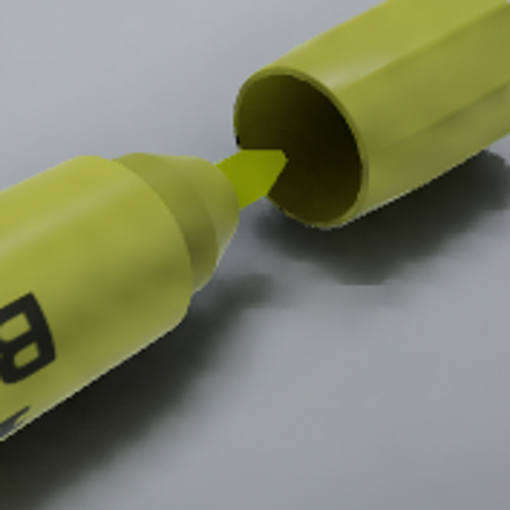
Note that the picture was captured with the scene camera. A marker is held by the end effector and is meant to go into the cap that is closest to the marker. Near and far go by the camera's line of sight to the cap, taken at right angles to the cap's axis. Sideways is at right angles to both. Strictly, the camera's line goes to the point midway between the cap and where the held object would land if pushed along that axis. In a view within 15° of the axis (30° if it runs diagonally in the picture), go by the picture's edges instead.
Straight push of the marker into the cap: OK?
Yes. It's lined up and straight, so guide it straight in.

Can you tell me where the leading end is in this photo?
[271, 161]

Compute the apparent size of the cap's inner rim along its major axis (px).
161 px

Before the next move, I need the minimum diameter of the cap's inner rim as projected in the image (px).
108 px

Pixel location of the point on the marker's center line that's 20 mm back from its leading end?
[75, 269]

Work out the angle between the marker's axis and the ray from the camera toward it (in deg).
51.8 degrees

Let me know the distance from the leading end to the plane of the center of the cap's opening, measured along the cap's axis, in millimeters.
2.6 mm

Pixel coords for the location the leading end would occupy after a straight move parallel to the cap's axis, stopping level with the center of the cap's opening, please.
[294, 149]

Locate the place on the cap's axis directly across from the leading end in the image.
[276, 161]
